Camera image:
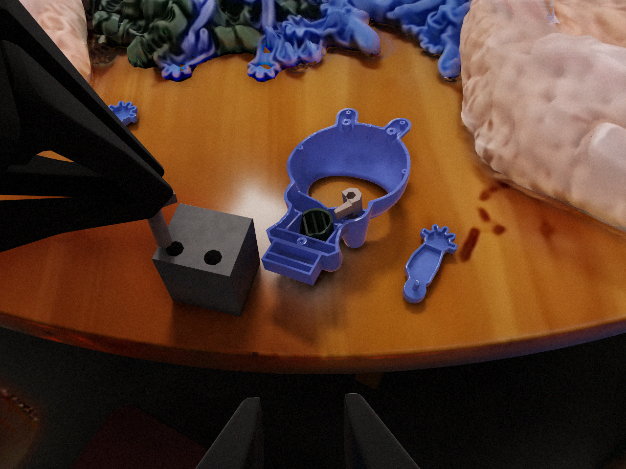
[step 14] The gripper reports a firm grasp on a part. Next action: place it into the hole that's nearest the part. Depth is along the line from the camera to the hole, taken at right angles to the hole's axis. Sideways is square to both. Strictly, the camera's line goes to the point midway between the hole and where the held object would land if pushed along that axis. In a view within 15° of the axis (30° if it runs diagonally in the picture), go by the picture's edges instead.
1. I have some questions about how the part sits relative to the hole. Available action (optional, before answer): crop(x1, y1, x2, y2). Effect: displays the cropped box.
crop(120, 180, 220, 280)
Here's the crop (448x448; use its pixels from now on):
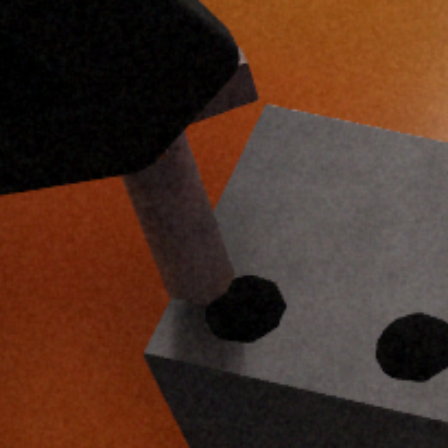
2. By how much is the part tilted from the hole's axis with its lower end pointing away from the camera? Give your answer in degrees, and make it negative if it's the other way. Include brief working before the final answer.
If it were straight, the part would be seen about 36° from end-on
It's seen about 37° from end-on
Its back end leans 37 - 36 = 1° away from the camera, so its lower end points towards the camera
Answer: -1
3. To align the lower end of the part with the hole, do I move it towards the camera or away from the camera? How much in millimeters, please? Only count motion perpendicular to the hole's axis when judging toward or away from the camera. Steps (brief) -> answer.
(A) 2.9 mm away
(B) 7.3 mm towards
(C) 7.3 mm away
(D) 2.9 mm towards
Lower end at (199, 277), hole at (245, 309)
Gap along the axis ≈ 3.4 mm
Pushed straight in, it lands at (208, 297)
Its miss has a component of 25.2 px away from the camera
Scale that way ≈ 8.75 px/mm
Offset = 25.2 / 8.75 = 2.9 mm
Answer: D
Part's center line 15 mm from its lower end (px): (163, 182)
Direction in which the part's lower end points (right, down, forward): [-0.02, 0.57, 0.82]
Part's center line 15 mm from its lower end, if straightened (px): (159, 185)
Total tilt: 2°
